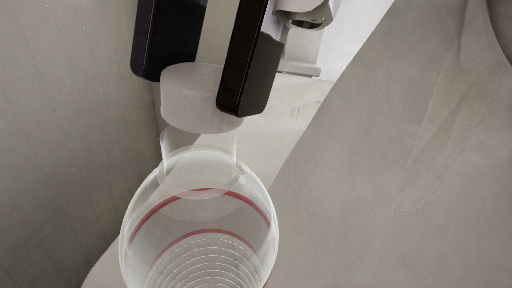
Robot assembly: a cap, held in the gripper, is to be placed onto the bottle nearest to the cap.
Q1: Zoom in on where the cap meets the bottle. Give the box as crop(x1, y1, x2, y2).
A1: crop(90, 10, 300, 220)
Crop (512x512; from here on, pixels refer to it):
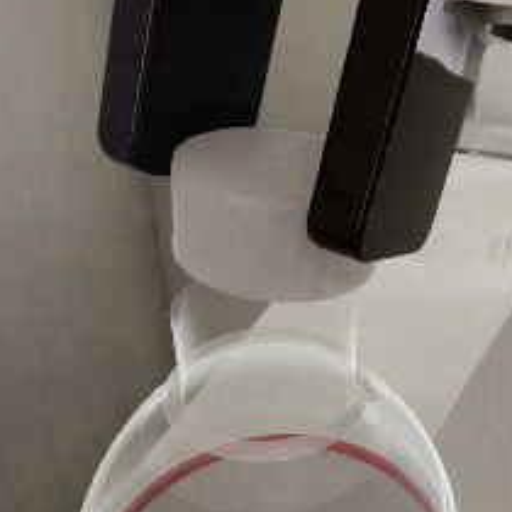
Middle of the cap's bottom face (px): (278, 249)
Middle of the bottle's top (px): (270, 380)
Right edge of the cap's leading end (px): (374, 255)
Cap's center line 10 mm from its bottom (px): (282, 180)
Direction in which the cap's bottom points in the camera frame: [-0.18, 0.82, 0.55]
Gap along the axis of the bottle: 17 mm
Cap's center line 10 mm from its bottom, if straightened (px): (276, 179)
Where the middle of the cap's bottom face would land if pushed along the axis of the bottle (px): (281, 346)

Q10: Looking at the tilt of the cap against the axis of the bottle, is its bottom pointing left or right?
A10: Left

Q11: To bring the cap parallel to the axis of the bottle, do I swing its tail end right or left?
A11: Left

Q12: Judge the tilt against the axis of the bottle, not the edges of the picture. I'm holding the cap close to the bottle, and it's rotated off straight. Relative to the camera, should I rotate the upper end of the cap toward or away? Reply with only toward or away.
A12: away

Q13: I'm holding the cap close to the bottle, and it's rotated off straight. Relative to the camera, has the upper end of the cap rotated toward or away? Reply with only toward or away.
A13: toward

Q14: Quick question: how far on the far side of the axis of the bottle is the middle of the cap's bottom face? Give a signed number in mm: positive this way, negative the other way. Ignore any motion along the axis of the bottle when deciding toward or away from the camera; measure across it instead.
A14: 8

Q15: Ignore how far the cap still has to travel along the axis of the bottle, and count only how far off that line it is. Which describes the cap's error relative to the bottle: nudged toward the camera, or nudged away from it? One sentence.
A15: It's nudged away from the camera.
